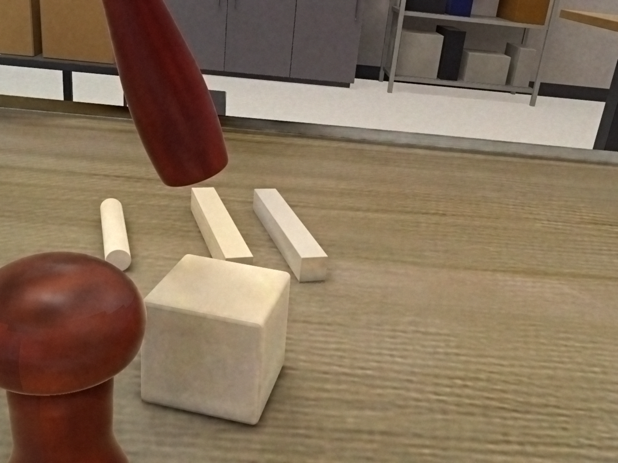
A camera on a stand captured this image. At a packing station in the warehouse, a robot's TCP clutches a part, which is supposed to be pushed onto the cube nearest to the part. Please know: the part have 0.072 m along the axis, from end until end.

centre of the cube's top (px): (220, 284)
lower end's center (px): (196, 172)
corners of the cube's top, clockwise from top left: (185, 251), (291, 271), (263, 324), (139, 299)
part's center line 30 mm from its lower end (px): (150, 51)
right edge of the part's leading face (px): (229, 162)
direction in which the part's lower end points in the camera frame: [0.26, 0.85, 0.46]
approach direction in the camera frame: [-0.10, 0.91, 0.39]
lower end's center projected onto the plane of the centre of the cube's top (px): (192, 268)
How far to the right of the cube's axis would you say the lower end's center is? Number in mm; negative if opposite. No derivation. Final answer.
-7.2
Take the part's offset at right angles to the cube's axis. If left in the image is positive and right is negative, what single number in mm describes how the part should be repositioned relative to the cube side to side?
-7.2 mm
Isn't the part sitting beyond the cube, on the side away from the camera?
Yes
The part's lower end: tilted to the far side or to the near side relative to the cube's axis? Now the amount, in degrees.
far side, 3°
